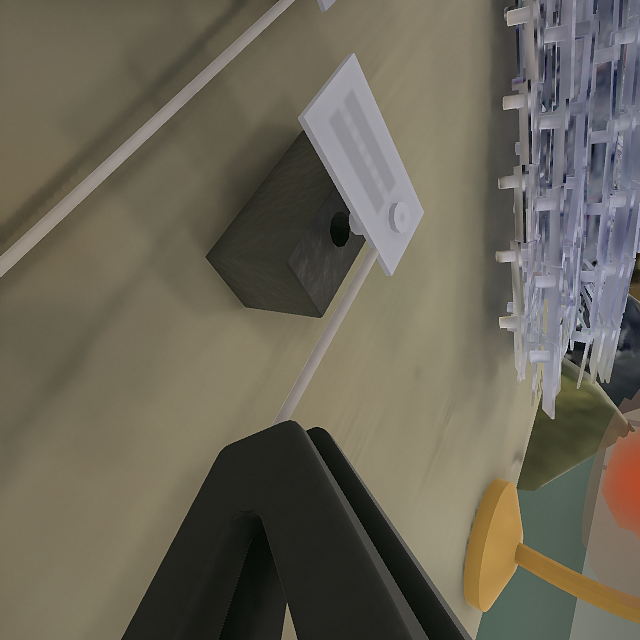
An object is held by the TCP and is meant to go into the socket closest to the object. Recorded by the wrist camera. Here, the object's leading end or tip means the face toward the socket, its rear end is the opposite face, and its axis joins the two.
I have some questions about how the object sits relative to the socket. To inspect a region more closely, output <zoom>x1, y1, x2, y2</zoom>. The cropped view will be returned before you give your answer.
<zoom>310, 170, 420, 280</zoom>
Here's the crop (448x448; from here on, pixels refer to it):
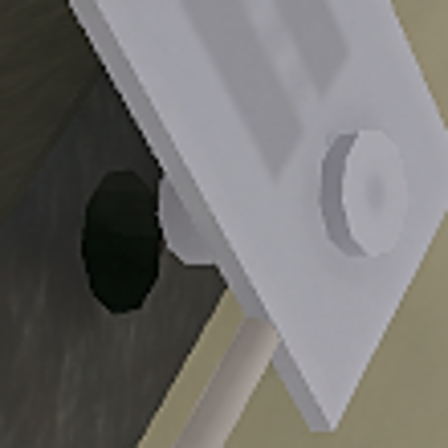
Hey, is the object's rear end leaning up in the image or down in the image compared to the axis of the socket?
Up
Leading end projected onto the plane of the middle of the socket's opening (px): (144, 209)
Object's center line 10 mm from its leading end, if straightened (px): (349, 208)
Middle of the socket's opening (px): (123, 242)
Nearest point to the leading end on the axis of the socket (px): (170, 242)
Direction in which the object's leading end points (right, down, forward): [-0.76, -0.06, 0.64]
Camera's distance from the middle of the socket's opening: 11.1 cm
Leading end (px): (190, 209)
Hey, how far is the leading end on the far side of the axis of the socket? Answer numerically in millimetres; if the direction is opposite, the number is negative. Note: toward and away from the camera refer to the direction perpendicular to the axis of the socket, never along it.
2.1
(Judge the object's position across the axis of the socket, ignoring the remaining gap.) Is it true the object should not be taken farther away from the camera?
Yes
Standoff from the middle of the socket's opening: 3.1 mm
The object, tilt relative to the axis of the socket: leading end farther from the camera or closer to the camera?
Farther
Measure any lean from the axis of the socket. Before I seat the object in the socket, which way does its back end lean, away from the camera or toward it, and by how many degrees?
Toward the camera, by 3 degrees.
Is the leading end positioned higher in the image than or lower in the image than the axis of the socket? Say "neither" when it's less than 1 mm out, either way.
Higher
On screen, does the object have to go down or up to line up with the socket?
Down
